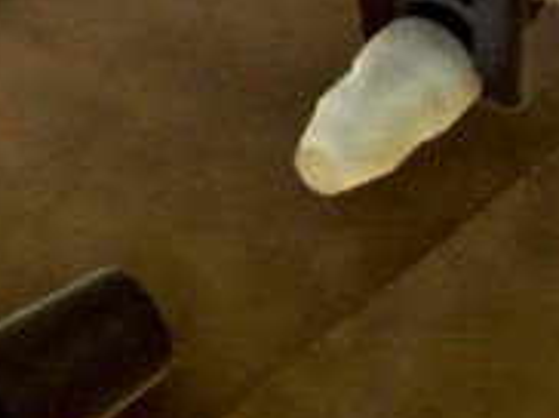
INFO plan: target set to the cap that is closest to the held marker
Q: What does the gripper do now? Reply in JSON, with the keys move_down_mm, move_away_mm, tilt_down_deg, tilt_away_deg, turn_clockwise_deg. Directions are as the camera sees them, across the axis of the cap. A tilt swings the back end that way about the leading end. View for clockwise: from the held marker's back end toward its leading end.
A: {"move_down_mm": 3.6, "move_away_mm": 0.3, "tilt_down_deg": 9, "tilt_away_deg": -5, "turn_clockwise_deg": 0}
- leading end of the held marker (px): [318, 171]
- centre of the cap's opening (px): [135, 320]
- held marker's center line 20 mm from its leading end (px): [396, 96]
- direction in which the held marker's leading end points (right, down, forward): [-0.62, 0.55, -0.56]
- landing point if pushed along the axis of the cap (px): [120, 295]
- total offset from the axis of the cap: 4 mm
